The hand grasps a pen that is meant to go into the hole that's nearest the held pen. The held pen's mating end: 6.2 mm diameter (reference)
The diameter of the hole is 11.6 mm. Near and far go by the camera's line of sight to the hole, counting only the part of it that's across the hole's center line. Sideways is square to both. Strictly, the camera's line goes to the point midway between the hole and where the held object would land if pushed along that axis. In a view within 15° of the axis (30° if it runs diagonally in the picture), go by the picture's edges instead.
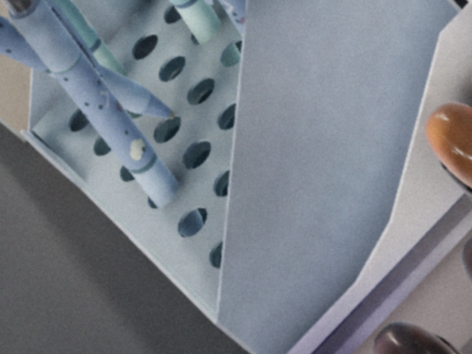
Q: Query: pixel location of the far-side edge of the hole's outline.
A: (160, 122)
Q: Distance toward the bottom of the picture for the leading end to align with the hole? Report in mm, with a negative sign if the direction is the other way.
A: +4.6
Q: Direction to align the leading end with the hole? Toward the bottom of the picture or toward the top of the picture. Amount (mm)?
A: down, 4.6 mm
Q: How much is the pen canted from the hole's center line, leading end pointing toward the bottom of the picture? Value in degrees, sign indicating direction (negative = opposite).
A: -14
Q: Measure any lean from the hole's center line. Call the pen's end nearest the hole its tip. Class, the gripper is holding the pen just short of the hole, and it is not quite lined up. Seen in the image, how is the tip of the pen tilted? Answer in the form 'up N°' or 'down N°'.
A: up 14°
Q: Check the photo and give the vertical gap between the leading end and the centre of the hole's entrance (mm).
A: 0.8 mm
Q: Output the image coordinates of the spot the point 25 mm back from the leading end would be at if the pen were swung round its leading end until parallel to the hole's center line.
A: (126, 73)
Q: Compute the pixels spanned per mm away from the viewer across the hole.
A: 1.7
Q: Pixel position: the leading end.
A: (173, 115)
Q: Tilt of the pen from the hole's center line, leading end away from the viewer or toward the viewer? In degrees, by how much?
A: toward, 2°
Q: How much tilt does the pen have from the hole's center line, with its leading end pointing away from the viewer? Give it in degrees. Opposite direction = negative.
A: -2
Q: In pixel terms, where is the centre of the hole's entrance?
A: (167, 128)
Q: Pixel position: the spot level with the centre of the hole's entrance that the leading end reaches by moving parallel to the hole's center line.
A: (174, 117)
